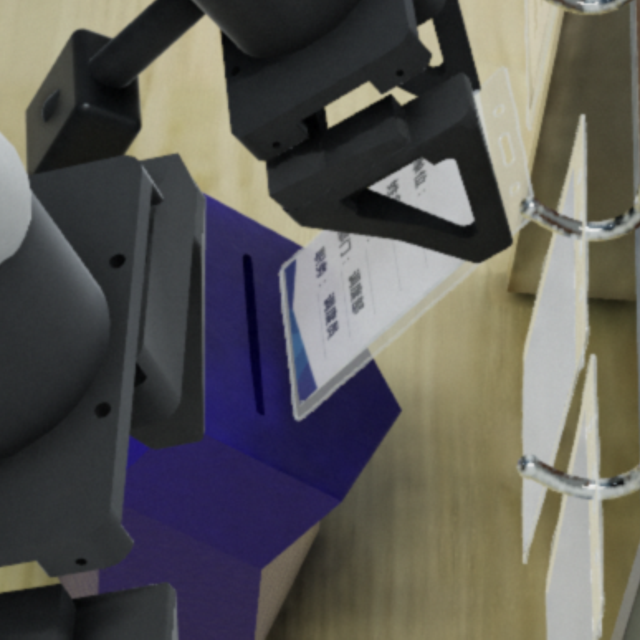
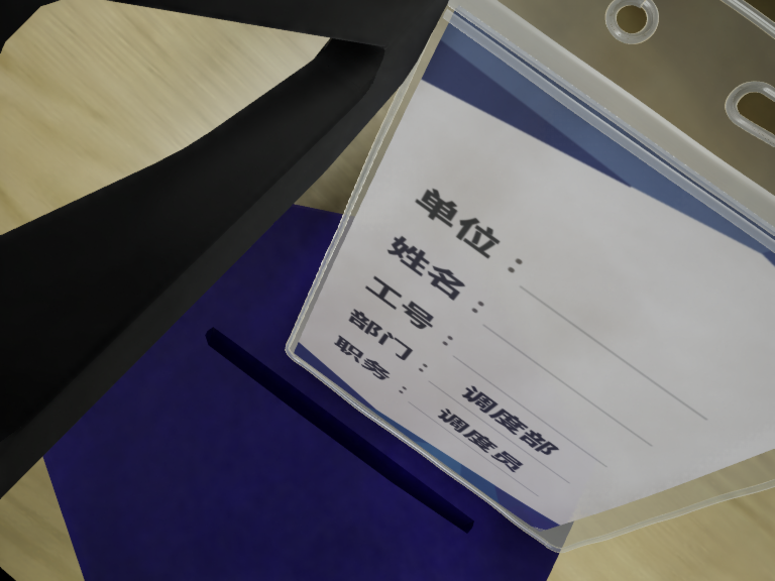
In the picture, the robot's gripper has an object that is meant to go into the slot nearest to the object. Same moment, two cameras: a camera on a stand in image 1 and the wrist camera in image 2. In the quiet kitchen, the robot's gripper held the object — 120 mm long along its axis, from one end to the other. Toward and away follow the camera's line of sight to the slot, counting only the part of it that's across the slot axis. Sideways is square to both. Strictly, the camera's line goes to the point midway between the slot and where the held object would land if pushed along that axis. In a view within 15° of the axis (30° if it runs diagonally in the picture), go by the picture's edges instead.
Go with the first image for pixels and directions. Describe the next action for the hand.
Shift the object 11 mm toward the top of the picture and 13 mm away from the viewer. Then push it straight in.
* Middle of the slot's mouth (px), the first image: [252, 331]
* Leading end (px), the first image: [286, 345]
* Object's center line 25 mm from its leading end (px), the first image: [333, 303]
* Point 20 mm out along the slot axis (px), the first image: [288, 298]
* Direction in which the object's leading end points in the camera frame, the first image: [-0.67, 0.60, 0.43]
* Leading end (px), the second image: [418, 451]
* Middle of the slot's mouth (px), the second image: [337, 430]
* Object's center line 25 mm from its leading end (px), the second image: [459, 418]
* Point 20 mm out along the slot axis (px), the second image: [359, 405]
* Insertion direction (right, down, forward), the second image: [-0.29, 0.43, 0.86]
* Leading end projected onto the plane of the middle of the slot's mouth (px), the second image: [398, 466]
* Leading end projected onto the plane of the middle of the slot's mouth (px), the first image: [260, 368]
